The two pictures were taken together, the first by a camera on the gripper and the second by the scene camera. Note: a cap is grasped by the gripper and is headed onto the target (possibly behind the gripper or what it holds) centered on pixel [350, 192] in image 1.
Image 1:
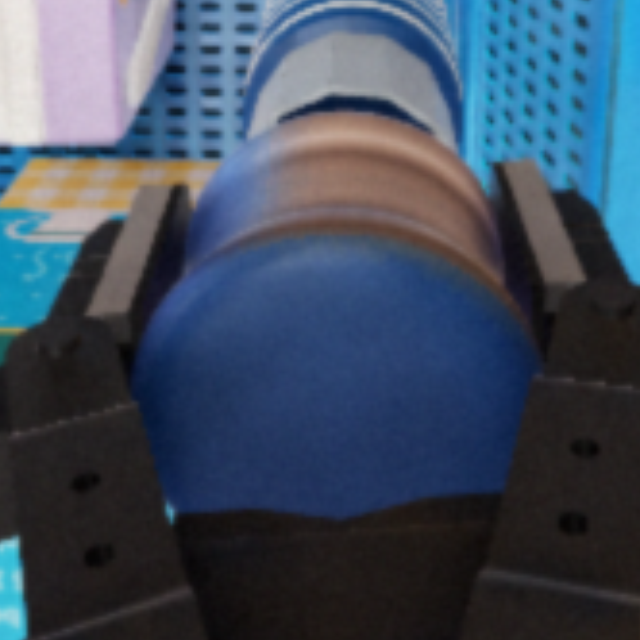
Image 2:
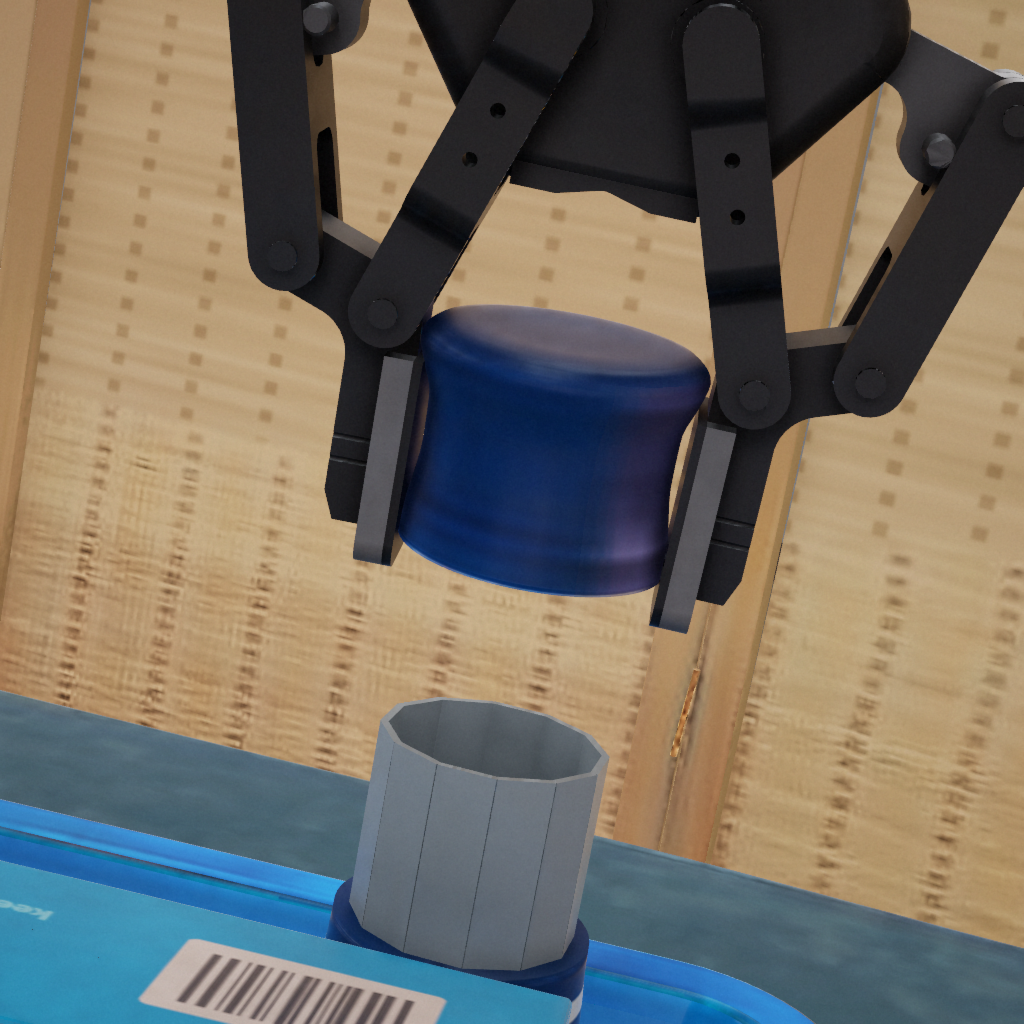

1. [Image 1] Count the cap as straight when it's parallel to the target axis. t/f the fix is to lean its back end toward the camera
true
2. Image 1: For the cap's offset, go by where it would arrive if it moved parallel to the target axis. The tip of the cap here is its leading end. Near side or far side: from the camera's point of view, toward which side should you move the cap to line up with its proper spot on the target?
Far side
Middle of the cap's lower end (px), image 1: [344, 256]
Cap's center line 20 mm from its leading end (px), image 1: [341, 335]
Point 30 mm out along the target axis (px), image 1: [347, 273]
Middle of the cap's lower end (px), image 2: [531, 548]
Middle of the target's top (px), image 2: [496, 738]
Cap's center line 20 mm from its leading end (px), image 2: [551, 439]
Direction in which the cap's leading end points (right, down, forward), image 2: [-0.17, 0.94, 0.28]
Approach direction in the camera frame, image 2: [-0.18, 0.96, 0.23]
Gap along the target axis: 34 mm
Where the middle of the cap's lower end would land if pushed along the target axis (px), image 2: [497, 729]
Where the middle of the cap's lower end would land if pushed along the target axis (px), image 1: [347, 167]
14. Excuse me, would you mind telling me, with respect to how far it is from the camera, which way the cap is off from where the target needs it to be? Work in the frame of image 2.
Too far from the camera
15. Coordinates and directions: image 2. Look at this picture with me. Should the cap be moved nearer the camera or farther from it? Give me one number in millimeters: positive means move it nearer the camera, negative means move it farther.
+5 mm
